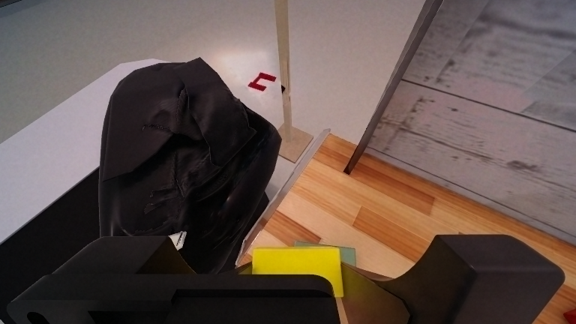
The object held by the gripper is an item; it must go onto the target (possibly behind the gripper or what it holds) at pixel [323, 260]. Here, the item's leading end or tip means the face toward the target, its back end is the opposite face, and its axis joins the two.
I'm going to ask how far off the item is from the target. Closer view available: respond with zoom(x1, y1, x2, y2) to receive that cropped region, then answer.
zoom(220, 124, 420, 324)
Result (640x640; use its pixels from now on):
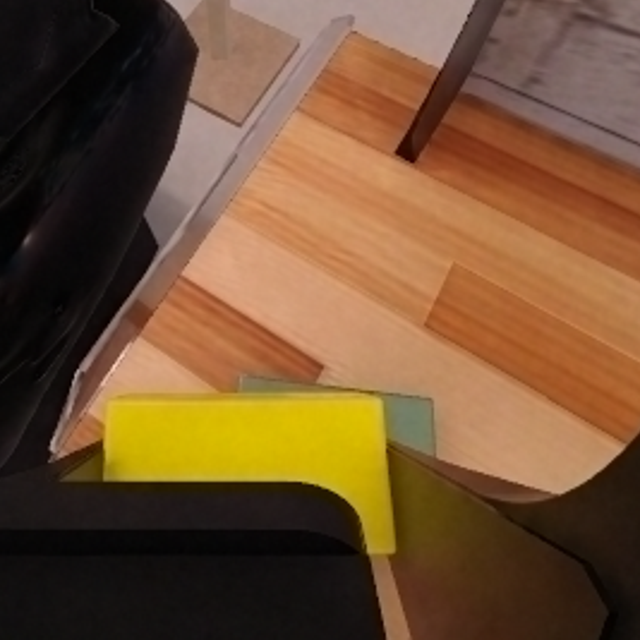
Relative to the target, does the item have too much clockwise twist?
No.
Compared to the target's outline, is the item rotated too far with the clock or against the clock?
against
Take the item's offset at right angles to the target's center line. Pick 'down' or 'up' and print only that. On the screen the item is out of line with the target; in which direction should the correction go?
up
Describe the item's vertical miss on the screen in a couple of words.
Too far down
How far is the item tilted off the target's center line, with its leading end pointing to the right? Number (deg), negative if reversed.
-1
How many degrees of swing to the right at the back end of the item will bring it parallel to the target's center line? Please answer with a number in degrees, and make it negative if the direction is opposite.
-1
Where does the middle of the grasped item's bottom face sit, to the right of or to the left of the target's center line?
left
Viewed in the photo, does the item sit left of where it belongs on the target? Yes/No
Yes
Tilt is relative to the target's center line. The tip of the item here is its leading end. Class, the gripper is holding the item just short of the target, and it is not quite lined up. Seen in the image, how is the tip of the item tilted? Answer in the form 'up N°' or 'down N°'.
up 10°
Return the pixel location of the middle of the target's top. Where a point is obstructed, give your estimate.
[332, 438]
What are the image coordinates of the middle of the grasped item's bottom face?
[243, 455]
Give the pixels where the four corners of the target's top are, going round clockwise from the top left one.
[236, 372], [434, 396], [440, 512], [225, 481]
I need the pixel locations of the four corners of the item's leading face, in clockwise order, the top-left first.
[126, 393], [358, 392], [369, 522], [120, 522]
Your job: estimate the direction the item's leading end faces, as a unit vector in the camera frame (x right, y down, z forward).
[0.02, 0.37, 0.93]
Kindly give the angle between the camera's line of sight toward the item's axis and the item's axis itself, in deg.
7°
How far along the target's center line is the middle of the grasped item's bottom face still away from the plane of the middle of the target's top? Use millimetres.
Unclear when looking along the axis: probably 28 to 50 mm. A look from the side would help.
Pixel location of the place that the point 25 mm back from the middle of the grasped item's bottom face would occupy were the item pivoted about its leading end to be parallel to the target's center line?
[241, 448]
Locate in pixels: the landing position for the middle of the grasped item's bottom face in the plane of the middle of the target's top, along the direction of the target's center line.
[244, 462]
